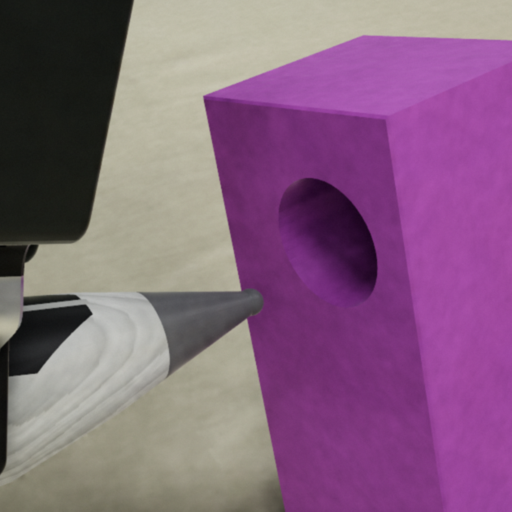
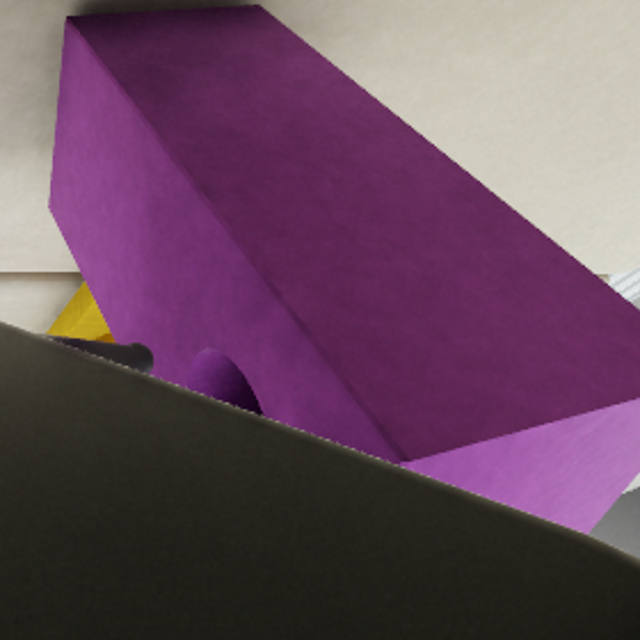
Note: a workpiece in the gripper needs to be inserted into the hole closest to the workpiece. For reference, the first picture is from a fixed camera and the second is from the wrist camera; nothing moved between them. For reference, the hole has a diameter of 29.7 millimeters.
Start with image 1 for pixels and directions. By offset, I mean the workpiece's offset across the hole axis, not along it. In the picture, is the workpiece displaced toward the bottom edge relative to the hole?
Yes

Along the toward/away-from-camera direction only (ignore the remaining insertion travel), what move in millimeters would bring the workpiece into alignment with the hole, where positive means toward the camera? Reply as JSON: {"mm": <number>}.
{"mm": 14.8}

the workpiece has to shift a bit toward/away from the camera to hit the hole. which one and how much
toward, 14.8 mm

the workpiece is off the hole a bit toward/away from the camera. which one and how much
away, 14.8 mm

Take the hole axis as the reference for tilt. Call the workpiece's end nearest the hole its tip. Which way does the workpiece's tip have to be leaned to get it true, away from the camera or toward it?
Away

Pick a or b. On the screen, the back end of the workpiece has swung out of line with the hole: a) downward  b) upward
b

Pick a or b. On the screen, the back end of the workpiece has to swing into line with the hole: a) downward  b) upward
a

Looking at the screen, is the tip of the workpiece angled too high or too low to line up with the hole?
Too low
